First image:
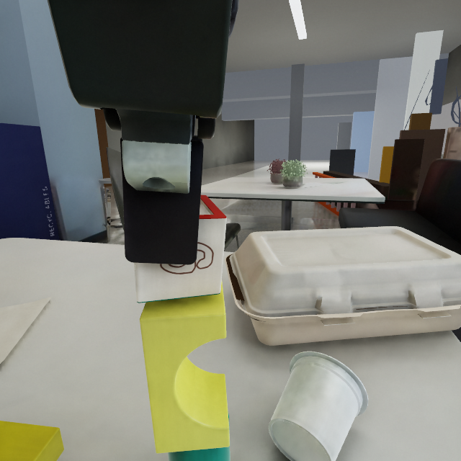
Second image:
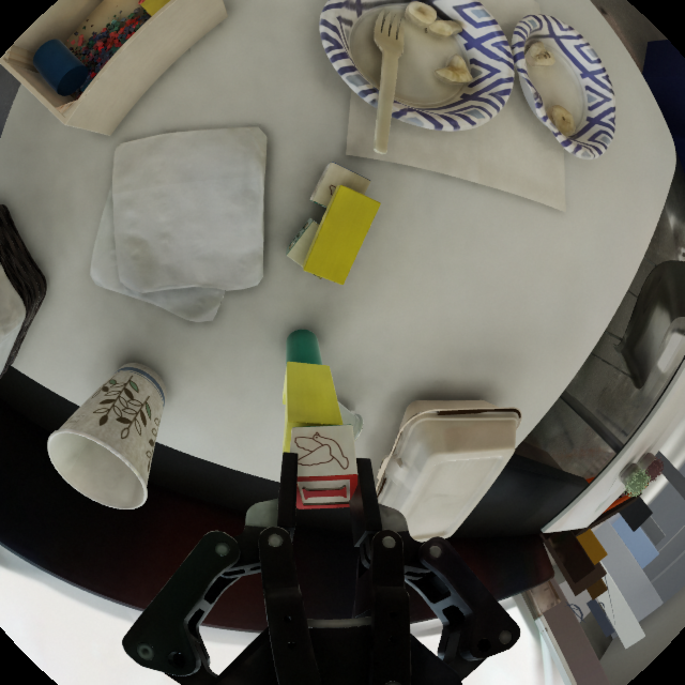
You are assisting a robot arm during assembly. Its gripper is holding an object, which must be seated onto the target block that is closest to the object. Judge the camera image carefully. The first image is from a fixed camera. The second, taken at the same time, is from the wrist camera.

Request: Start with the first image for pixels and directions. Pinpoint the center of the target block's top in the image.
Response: (185, 294)

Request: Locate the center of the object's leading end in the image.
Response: (174, 277)

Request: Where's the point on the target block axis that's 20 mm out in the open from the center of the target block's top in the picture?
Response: (182, 245)

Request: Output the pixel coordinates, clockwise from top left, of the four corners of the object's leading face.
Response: (133, 263), (202, 258), (221, 294), (136, 303)

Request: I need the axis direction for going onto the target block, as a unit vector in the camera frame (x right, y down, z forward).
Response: [0.02, 0.96, 0.27]

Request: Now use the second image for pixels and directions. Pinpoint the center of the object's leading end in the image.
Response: (324, 444)

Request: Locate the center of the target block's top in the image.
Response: (312, 443)

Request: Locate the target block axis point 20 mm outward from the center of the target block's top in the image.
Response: (315, 471)

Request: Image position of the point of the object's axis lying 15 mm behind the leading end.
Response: (324, 468)

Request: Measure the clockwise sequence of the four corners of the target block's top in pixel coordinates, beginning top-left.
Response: (287, 421), (344, 424), (333, 461), (282, 459)

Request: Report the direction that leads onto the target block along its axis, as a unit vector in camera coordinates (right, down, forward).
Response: [-0.16, -0.45, 0.88]

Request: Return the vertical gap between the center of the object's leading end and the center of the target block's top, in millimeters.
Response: 5 mm

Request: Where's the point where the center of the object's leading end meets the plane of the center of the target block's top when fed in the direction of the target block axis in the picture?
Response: (322, 438)

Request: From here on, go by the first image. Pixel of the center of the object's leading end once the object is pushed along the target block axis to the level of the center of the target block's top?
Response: (175, 289)

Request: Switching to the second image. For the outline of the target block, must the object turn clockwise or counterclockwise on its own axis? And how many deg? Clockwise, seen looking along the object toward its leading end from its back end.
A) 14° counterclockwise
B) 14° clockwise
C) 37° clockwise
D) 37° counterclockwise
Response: B

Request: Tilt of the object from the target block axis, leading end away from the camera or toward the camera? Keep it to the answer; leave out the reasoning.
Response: Toward

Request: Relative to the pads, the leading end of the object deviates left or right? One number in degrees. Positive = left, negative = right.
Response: -1

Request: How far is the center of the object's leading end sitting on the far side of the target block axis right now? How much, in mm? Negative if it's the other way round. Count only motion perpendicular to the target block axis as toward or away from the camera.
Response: -3

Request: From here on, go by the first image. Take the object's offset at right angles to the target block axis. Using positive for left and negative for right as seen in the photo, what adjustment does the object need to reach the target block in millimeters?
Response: -4 mm

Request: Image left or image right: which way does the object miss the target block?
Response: Image left

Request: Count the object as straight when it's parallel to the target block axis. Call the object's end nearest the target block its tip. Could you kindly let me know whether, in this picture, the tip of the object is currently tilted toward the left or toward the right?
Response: The tip is tilted toward the left.

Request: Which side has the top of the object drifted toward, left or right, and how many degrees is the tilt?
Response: Right, 5°
